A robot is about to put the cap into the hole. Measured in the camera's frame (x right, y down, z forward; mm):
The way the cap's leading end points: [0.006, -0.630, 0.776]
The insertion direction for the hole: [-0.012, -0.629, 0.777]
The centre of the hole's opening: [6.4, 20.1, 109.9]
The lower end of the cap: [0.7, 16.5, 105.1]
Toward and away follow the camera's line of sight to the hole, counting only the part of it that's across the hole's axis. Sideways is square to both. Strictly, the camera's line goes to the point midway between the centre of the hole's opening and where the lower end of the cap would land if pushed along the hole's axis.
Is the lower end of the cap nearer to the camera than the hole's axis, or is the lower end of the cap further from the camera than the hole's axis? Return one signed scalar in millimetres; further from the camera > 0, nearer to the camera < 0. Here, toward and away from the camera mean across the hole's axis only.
-6.1
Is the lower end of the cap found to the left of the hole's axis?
Yes
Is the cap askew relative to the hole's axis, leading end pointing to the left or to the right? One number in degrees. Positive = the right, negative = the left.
1
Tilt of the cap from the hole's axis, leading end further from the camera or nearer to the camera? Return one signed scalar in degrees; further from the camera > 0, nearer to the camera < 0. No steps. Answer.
0
